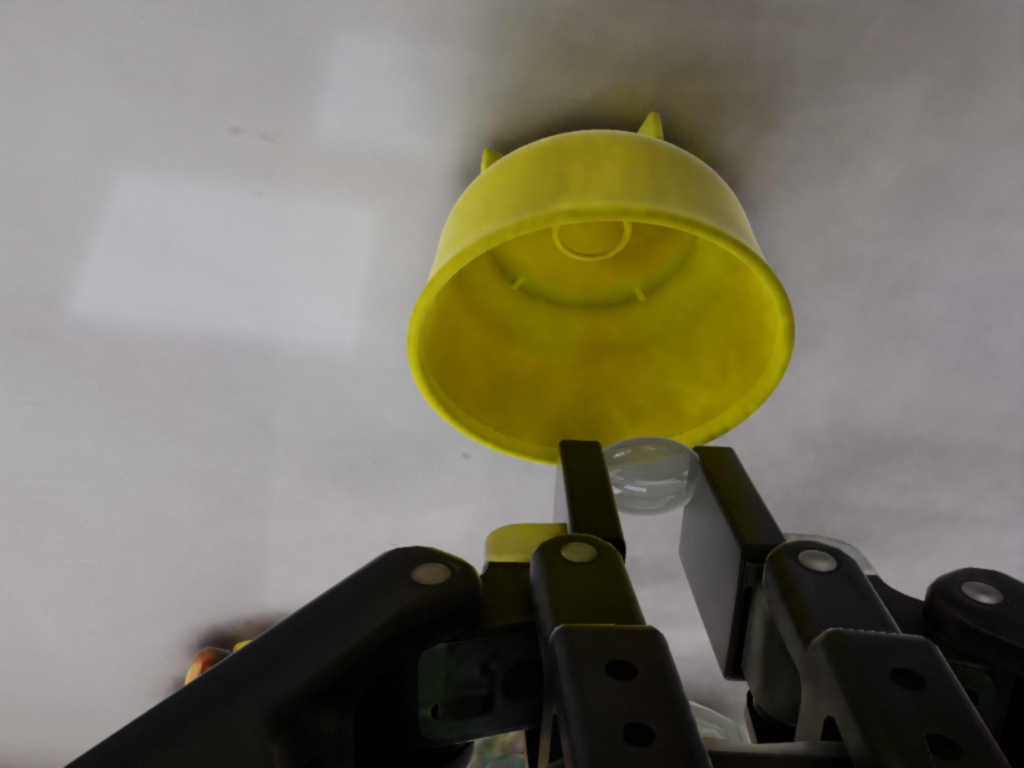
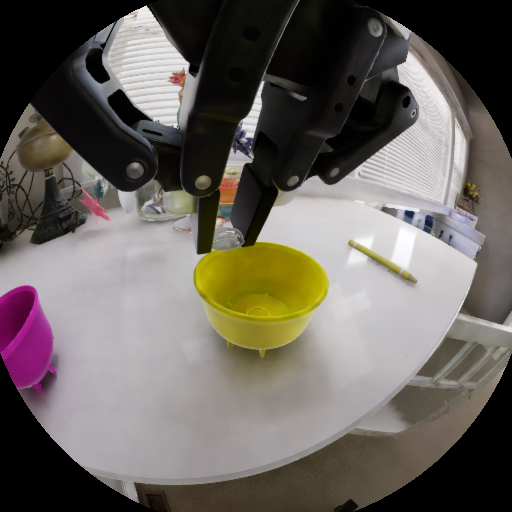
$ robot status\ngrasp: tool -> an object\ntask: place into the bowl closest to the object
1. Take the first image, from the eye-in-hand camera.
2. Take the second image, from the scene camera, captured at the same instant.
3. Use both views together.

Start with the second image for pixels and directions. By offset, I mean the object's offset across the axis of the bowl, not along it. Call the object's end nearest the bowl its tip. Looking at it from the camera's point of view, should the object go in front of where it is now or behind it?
front
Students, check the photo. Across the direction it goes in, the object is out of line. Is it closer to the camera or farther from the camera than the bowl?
Farther
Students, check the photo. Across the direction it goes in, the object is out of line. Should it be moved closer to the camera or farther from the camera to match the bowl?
Closer
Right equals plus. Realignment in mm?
17 mm
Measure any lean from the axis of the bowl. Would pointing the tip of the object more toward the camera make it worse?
Yes
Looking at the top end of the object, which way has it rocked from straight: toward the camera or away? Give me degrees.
Away from the camera, 3°
